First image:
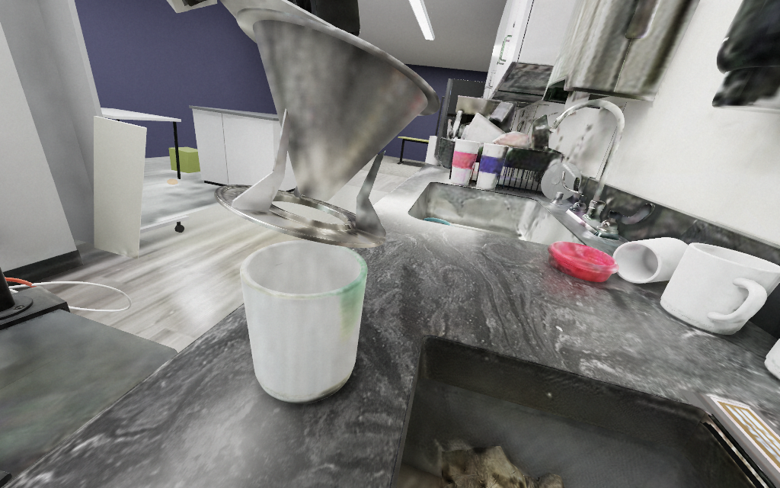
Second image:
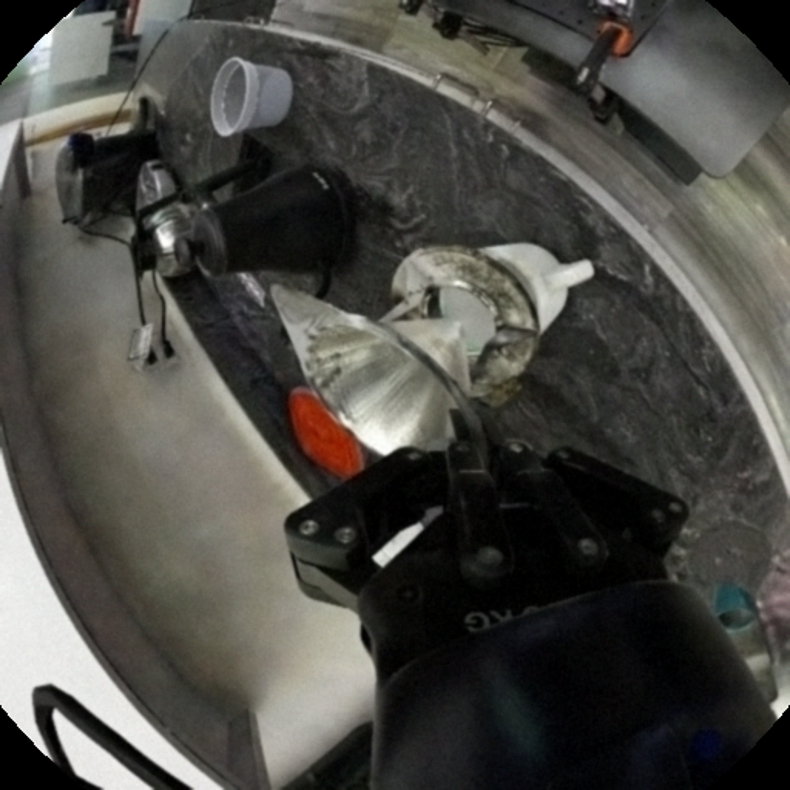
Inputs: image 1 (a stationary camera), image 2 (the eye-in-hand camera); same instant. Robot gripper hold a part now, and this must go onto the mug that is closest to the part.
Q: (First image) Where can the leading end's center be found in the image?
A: [308, 214]
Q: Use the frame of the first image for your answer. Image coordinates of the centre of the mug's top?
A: [307, 262]
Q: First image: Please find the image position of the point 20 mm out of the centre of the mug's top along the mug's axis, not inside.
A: [308, 235]
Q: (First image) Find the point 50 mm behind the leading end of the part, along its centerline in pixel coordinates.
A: [331, 133]
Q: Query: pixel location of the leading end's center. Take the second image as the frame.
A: [461, 320]
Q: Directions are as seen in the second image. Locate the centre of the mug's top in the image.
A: [487, 306]
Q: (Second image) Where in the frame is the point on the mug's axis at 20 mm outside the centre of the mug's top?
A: [473, 314]
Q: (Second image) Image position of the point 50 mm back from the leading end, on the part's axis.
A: [419, 370]
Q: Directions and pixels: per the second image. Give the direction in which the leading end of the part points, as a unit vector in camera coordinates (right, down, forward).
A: [0.56, -0.66, 0.51]
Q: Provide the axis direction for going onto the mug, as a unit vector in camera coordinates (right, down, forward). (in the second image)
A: [0.63, -0.45, 0.63]
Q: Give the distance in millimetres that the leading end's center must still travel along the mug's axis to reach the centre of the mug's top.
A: 34.3 mm
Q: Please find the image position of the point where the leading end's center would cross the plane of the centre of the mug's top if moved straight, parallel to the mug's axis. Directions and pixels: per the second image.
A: [485, 306]
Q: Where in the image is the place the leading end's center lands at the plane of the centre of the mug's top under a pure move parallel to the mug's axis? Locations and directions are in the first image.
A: [307, 263]
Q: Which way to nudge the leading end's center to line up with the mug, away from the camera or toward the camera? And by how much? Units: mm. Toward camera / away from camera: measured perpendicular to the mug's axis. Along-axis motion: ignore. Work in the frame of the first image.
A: away, 1.4 mm
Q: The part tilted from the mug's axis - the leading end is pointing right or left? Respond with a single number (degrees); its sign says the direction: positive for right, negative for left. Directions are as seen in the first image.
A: -14
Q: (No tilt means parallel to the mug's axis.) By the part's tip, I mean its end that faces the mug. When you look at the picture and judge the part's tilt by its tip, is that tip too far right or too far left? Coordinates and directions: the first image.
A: The tip is too far left.
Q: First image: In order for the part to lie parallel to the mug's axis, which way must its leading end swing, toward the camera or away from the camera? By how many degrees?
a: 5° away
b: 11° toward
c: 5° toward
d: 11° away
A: a
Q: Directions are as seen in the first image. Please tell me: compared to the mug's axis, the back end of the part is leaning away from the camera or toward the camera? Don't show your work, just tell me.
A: away
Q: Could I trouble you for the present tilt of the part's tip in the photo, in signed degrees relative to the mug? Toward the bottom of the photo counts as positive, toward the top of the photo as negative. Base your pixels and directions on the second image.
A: -13°
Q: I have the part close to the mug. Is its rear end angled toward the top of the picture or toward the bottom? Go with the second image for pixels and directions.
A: Bottom
